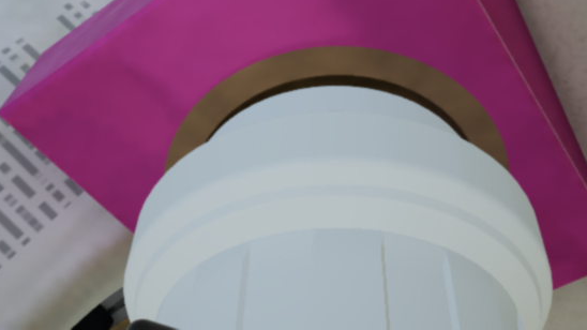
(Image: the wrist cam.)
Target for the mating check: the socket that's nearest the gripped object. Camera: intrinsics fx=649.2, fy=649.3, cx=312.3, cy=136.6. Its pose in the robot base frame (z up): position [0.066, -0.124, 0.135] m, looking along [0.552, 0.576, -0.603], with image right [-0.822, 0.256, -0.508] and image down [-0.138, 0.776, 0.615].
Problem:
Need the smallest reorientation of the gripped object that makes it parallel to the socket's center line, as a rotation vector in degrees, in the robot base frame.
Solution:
[4, -2, 3]
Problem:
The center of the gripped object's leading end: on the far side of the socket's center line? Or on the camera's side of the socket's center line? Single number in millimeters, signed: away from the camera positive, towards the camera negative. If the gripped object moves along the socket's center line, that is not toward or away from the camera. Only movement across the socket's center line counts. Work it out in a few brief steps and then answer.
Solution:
Leading end at [334, 201], socket at [336, 200]
Gap along the axis ≈ 3.6 mm
Pushed straight in, it lands at [334, 189]
Its miss has a component of 11.1 px towards the camera
Scale that way ≈ 3.7 px/mm
Offset = 11.1 / 3.7 = 3.0 mm
Answer: -3.0
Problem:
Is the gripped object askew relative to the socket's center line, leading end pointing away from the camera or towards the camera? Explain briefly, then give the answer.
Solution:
Leading end at [334, 201]
20 mm back along its center line: [335, 280]
If it were straight, that would be at [337, 273]
The difference has a component of 7.5 px away from the camera
At about 3.94 px/mm, that's 7.5 / 3.94 = 1.9 mm
Its back end leans asin(1.9 / 20) = 5° that way, so its leading end points towards the camera
Answer: Towards
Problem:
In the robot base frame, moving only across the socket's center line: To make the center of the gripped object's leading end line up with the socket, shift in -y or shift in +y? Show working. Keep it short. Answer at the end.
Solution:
Move right ≈ 0.3 mm, along [-0.83, 0.21, -0.51]
Move away from the camera ≈ 3.0 mm, along [0.15, 0.98, 0.14]
y: 0.3 × 0.21 + 3.0 × 0.98 = 3.0 mm
Answer: +y
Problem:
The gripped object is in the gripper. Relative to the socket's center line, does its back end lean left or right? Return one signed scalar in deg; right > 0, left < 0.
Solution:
-1
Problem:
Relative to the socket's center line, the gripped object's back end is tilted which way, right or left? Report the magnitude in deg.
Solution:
Left, 1°
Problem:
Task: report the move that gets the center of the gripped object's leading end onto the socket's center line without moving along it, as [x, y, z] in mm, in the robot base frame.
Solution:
[0.2, 3.0, 0.3]
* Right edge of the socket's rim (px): [480, 195]
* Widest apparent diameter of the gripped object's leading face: 286 px
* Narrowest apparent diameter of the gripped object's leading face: 203 px
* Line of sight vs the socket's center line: 40°
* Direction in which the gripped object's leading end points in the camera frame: [0.02, -0.64, 0.77]
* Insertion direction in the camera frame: [0.00, -0.56, 0.83]
